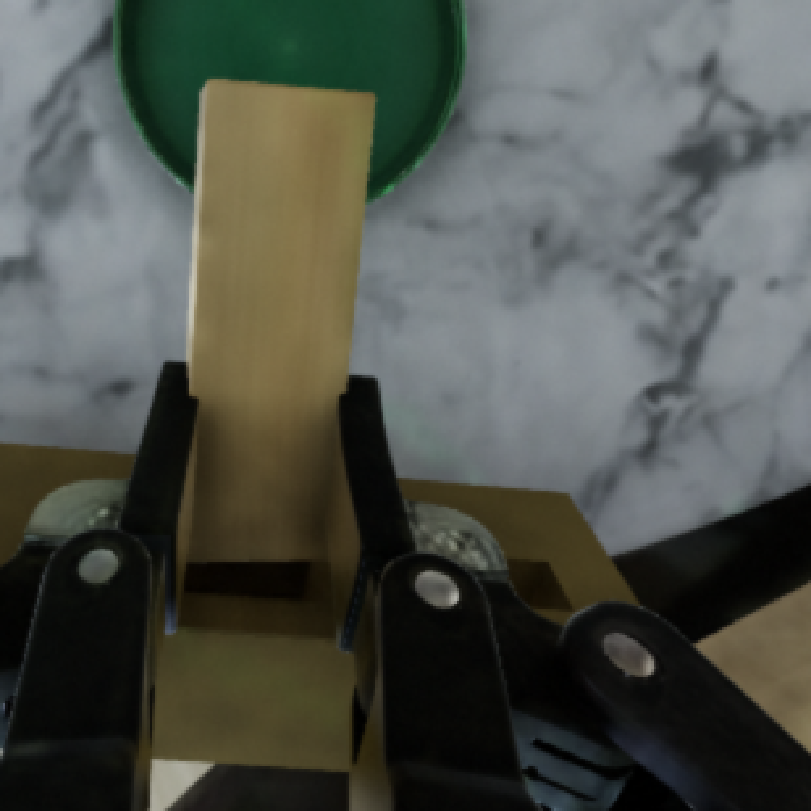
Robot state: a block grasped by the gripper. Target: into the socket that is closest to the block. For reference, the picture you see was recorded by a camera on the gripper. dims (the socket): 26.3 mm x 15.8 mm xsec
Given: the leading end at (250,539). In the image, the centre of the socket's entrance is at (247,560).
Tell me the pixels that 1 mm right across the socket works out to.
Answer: 5.7
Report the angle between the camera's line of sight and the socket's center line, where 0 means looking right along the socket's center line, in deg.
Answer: 44°
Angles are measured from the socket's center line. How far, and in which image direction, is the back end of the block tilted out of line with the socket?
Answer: 4° to the left
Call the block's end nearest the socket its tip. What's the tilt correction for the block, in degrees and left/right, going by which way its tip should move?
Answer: 4° left
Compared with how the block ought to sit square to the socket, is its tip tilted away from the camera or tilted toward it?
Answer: Toward it
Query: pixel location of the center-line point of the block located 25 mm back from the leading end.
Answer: (260,403)
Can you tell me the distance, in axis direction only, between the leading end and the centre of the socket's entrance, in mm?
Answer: 4 mm
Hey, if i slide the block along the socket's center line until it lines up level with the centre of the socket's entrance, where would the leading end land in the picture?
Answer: (247,557)
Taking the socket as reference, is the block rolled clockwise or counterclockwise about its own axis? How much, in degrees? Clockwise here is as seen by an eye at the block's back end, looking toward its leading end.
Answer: Counterclockwise, 6°
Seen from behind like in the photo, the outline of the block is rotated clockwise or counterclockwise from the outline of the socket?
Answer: counterclockwise
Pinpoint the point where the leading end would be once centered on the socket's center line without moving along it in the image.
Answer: (250,541)
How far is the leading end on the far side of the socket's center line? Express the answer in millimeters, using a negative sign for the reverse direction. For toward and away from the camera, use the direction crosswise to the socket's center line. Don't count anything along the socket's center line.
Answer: 1
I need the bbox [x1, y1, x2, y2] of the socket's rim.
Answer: [169, 521, 326, 602]
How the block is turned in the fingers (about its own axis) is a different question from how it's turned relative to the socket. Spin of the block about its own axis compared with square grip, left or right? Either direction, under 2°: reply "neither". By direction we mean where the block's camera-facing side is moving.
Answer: Right
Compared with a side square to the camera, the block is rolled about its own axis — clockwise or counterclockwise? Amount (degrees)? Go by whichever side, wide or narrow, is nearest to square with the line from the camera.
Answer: Counterclockwise, 10°
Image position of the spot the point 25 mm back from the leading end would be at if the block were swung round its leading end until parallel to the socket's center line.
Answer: (269,421)
